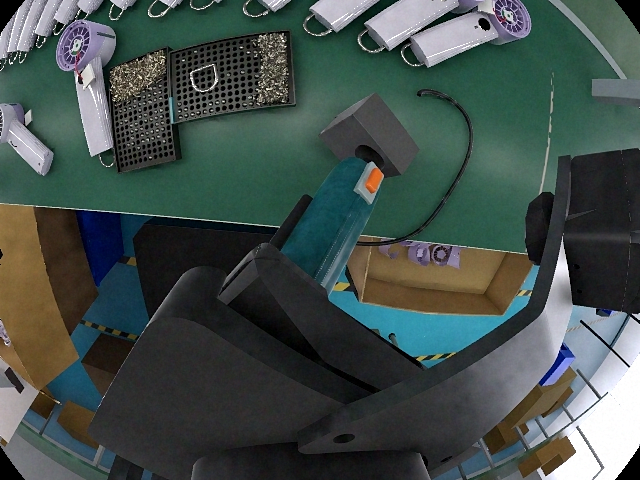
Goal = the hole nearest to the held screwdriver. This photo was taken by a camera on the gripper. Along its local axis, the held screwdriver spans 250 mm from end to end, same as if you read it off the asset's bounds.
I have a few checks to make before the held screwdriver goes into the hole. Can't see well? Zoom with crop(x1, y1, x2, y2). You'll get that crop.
crop(300, 150, 420, 270)
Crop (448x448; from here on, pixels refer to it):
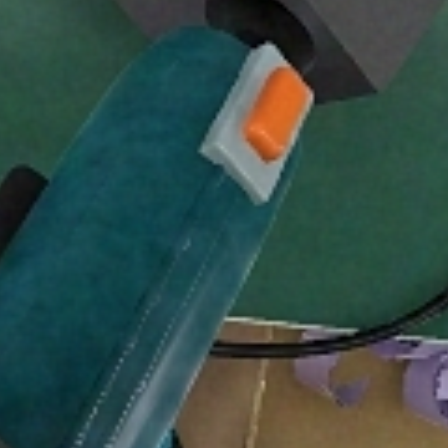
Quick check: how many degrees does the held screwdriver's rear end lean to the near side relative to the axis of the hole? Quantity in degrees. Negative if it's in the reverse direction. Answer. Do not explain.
19
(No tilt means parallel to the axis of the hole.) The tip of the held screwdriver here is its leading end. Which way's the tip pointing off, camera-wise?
Away from the camera.
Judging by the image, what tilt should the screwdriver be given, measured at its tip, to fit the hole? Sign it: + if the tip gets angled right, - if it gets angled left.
6°
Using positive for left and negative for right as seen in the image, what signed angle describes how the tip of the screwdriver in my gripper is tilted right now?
6°
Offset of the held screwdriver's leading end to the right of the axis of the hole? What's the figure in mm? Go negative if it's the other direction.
0.0
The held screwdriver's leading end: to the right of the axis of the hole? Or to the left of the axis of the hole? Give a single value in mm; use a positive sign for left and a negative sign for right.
0.0
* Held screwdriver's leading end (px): x=247, y=45
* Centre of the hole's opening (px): x=258, y=31
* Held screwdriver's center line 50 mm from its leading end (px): x=163, y=194
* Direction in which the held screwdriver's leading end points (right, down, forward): [0.42, -0.73, 0.53]
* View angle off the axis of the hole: 56 degrees
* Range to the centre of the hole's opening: 21.6 cm
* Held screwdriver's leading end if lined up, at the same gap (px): x=247, y=46
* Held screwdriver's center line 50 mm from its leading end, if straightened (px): x=111, y=213
